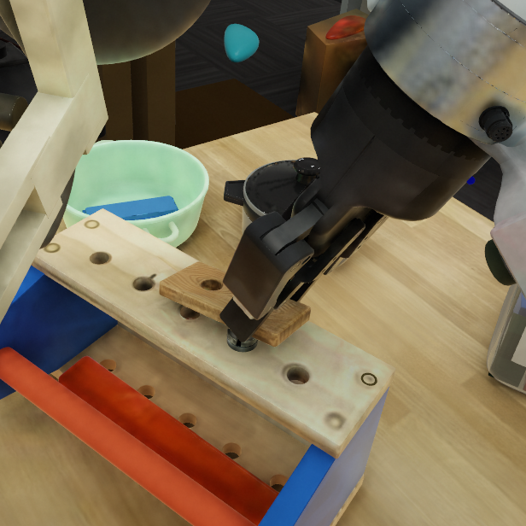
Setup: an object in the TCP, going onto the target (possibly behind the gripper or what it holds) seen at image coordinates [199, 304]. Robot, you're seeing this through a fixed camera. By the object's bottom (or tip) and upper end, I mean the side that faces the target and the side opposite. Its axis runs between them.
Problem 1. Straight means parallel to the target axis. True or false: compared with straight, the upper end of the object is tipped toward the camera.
False

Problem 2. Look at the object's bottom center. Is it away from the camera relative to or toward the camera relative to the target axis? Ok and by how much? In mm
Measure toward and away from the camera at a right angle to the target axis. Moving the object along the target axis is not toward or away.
Toward, 11.1 mm

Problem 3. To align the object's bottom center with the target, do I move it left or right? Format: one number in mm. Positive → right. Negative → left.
-21.0

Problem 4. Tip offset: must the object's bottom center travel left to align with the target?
Yes

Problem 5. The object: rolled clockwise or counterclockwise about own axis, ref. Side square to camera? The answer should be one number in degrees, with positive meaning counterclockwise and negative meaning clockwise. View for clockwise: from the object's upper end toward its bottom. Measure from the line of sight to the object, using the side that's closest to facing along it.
-34

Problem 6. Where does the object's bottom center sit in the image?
(233, 306)

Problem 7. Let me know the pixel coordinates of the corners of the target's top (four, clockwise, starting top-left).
(26, 250), (102, 207), (398, 366), (340, 446)

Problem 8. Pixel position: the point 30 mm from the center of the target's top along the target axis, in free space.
(201, 269)

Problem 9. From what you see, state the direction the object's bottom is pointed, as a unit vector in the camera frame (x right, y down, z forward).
[-0.09, 0.92, 0.38]

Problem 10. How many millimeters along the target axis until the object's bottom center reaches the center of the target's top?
10.0 mm

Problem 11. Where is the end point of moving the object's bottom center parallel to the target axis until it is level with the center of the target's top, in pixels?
(232, 318)

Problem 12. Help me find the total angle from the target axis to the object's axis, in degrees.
12°
